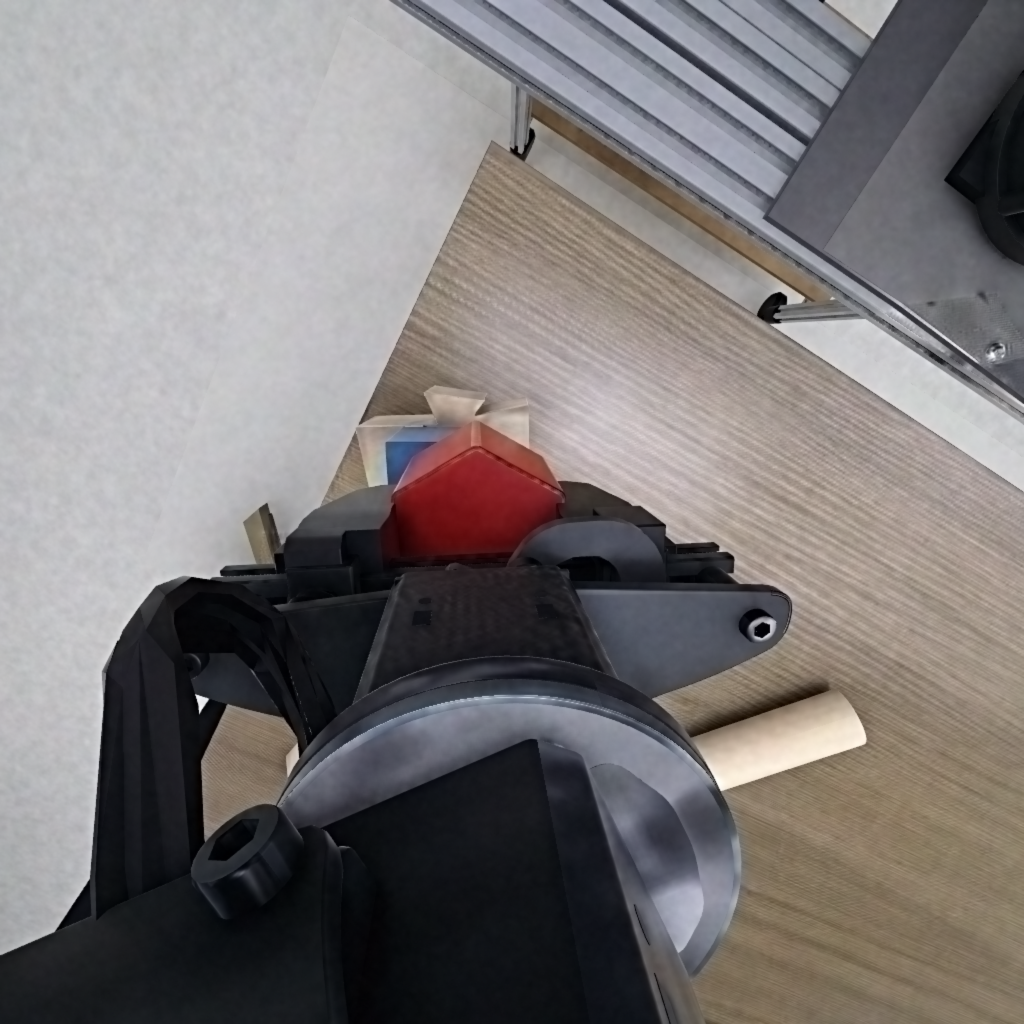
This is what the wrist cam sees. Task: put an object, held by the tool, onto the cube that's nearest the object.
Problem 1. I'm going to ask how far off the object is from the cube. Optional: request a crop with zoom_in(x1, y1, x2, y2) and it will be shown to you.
zoom_in(340, 260, 700, 620)
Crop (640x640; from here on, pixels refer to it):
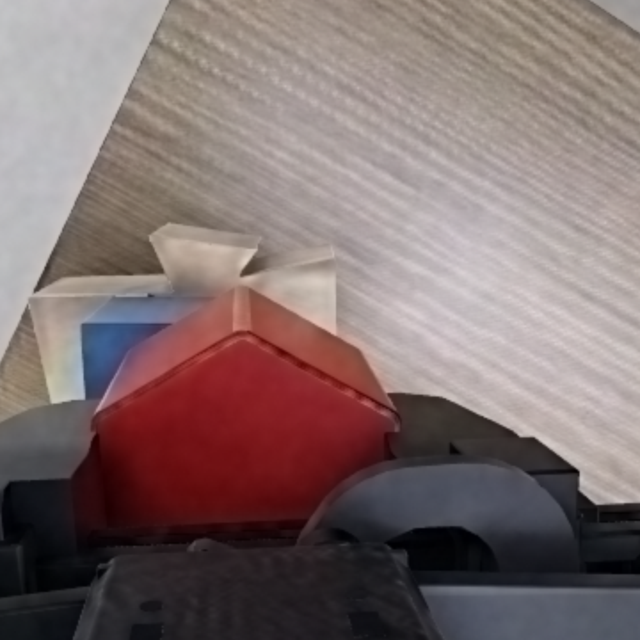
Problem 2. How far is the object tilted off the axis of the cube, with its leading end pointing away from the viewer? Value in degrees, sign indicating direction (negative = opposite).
1
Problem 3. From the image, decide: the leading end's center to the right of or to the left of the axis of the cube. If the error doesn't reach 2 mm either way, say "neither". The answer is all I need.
right
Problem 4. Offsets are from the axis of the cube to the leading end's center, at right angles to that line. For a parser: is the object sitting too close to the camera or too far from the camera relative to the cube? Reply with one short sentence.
It is too close to the camera.
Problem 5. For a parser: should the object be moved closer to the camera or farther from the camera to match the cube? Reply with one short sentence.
It should be moved farther from the camera.
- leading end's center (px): [244, 416]
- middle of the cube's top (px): [171, 410]
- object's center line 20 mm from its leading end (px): [244, 452]
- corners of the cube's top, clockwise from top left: [78, 321], [257, 322], [259, 493], [89, 493]
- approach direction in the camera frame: [-0.01, -0.31, 0.95]
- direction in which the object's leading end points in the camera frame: [-0.07, -0.30, 0.95]
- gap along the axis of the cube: 3.9 mm
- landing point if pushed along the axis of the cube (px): [245, 410]
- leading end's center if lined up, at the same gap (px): [168, 416]
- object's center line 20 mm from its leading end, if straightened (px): [237, 453]
